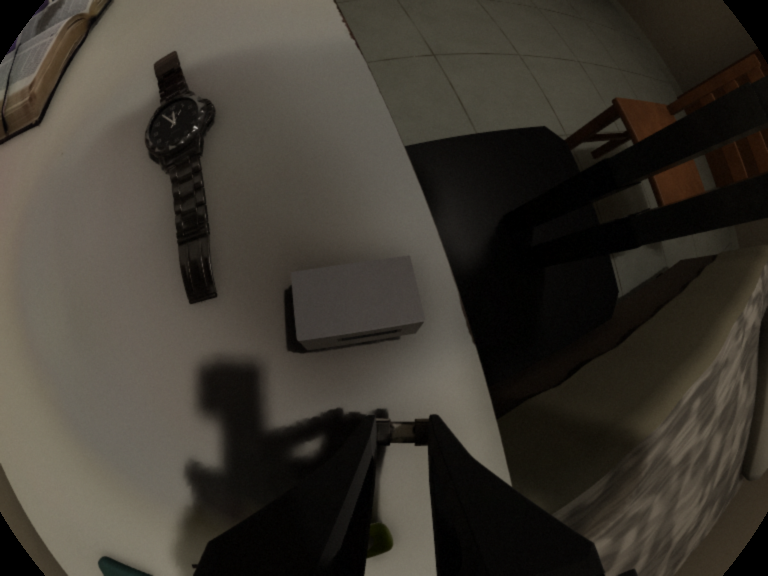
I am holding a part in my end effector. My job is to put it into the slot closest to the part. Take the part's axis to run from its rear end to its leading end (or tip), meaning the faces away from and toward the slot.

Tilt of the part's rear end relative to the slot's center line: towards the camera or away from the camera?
towards
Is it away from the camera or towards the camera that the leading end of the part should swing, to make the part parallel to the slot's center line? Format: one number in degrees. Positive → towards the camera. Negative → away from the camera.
9
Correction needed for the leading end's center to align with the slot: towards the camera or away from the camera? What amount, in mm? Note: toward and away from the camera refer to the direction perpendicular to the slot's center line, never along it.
towards, 2.7 mm
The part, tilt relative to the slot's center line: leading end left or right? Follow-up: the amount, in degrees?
right, 12 degrees
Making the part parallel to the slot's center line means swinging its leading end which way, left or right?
left
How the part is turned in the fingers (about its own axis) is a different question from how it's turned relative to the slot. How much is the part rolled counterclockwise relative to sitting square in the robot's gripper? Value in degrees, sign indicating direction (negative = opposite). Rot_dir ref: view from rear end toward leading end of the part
-1
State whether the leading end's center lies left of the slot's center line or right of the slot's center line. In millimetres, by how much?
right, 6.3 mm
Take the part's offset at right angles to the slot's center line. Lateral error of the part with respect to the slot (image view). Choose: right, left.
Right
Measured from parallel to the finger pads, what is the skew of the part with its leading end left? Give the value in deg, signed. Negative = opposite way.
-1
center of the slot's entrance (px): [369, 335]
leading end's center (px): [402, 418]
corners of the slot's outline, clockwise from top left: [341, 338], [397, 329], [396, 332], [342, 340]
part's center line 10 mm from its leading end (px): [402, 444]
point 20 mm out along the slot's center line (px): [379, 386]
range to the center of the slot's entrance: 11.8 cm
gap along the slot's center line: 33.8 mm
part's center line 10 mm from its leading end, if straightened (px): [407, 443]
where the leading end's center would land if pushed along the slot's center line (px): [386, 333]
